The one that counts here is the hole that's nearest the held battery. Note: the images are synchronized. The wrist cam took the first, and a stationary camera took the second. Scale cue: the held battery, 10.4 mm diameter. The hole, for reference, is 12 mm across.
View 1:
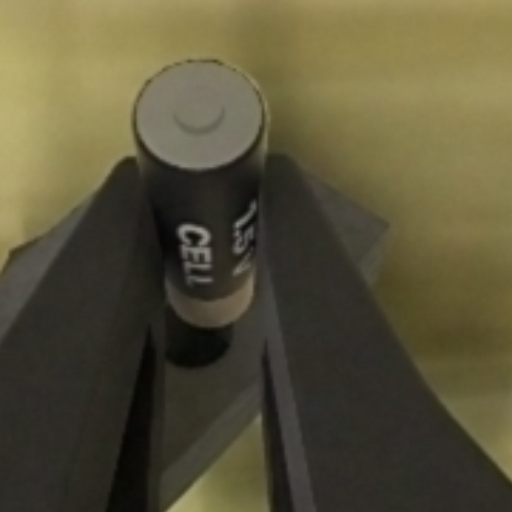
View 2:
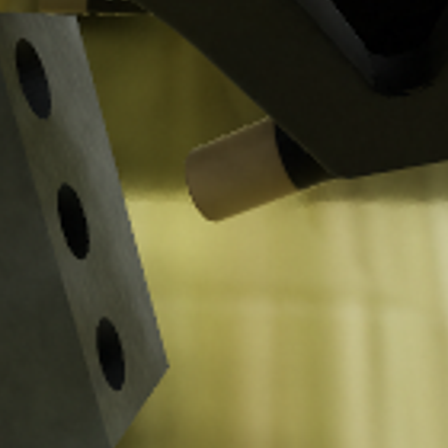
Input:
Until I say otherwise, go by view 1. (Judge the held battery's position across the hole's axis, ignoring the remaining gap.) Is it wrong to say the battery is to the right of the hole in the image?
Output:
No

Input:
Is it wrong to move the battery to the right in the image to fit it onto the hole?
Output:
Yes

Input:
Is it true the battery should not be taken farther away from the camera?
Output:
No

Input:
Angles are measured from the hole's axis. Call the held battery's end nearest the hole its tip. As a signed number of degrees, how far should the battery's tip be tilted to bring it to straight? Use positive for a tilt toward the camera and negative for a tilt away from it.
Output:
+10.5°

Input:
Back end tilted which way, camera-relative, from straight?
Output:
Toward the camera.

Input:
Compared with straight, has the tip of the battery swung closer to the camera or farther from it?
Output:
farther
